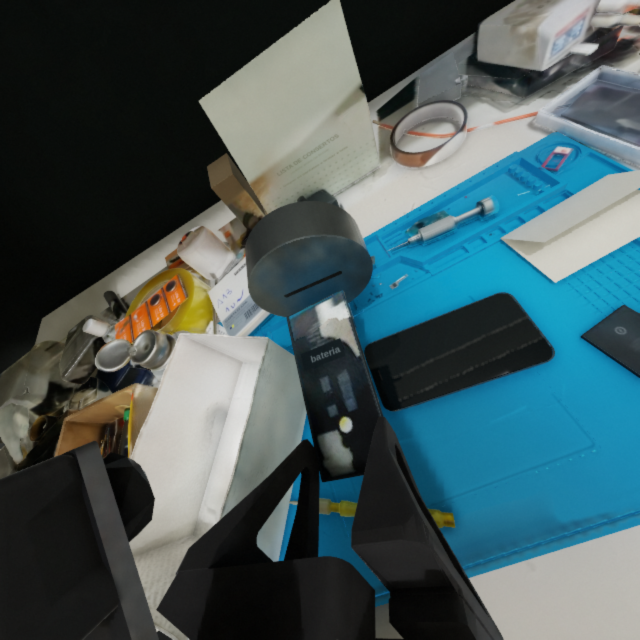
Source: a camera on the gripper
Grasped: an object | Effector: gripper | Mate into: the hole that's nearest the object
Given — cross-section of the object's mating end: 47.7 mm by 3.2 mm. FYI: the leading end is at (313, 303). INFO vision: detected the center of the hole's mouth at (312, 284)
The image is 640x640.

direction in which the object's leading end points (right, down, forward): [-0.24, -0.90, 0.37]
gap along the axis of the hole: 20 mm
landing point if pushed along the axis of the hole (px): (308, 281)
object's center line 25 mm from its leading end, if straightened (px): (320, 334)

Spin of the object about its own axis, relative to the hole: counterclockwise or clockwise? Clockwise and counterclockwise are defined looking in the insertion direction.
counterclockwise

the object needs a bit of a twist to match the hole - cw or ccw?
cw

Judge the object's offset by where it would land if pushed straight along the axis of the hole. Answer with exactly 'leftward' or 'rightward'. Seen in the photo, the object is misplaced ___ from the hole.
leftward

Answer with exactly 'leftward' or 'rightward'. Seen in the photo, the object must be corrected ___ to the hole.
rightward

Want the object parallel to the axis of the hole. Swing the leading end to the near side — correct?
no

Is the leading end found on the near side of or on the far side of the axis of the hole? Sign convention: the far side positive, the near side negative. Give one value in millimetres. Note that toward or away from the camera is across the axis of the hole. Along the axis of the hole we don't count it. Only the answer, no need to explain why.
-4

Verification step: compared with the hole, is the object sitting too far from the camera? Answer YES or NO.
NO
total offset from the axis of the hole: 5 mm
